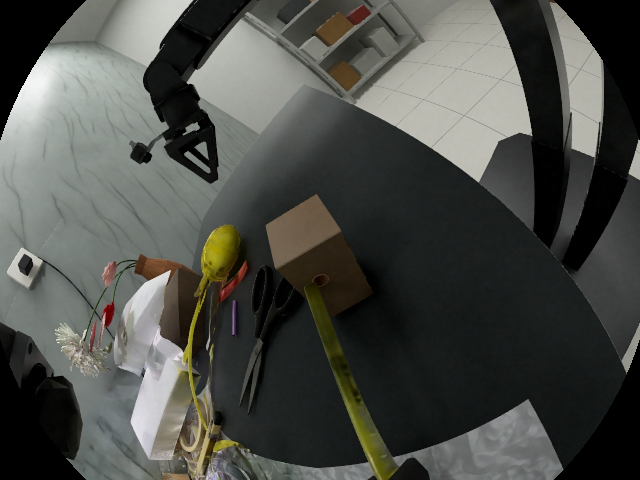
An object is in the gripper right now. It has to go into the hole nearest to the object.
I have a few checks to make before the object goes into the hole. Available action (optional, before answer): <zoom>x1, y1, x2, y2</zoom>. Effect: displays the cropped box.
<zoom>260, 250, 360, 350</zoom>
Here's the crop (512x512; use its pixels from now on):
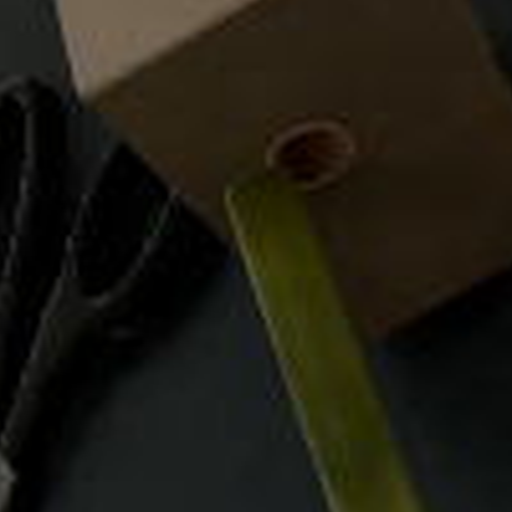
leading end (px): [256, 180]
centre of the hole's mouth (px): [310, 157]
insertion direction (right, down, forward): [-0.30, -0.59, 0.75]
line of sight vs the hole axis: 51°
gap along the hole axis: 1.7 mm
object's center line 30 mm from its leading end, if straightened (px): [350, 421]
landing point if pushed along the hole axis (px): [251, 169]
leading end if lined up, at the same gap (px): [315, 168]
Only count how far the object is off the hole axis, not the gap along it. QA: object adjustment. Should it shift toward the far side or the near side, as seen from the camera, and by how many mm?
Far side, 1.8 mm
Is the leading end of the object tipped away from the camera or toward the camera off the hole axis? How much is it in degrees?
toward, 6°
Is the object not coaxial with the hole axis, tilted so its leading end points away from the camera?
no
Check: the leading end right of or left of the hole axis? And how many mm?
left, 6.2 mm
